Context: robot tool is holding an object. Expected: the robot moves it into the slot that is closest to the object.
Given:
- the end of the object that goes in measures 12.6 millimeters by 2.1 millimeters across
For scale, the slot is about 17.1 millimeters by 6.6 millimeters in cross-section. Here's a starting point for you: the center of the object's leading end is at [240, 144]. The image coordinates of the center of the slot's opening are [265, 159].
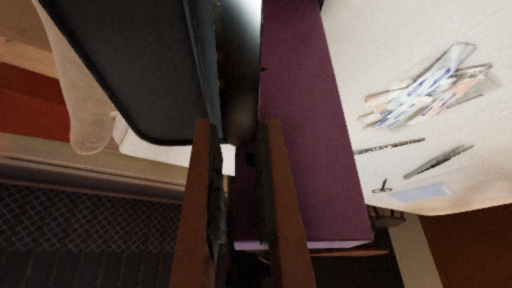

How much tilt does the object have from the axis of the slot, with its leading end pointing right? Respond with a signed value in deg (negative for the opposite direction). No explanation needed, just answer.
1
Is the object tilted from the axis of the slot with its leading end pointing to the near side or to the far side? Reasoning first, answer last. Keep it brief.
Leading end at [240, 144]
30 mm back along its center line: [239, 77]
If it were straight, that would be at [238, 92]
The difference has a component of 16.8 px to the far side
At about 2.72 px/mm, that's 16.8 / 2.72 = 6.2 mm
Its back end leans asin(6.2 / 30) = 12° that way, so its leading end points to the near side
Answer: near side
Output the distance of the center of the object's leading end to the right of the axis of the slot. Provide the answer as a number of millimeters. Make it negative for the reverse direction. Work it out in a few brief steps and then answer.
Leading end at [240, 144], slot at [265, 159]
Gap along the axis ≈ 13.9 mm
Pushed straight in, it lands at [240, 159]
Its miss has a component of 24.7 px left
Scale that way ≈ 2.32 px/mm
Offset = 24.7 / 2.32 = 10.6 mm
Answer: -10.6
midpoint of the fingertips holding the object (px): [238, 140]
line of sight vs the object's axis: 40°
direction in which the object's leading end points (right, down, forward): [-0.04, 0.65, 0.76]
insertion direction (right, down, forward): [-0.04, 0.48, 0.88]
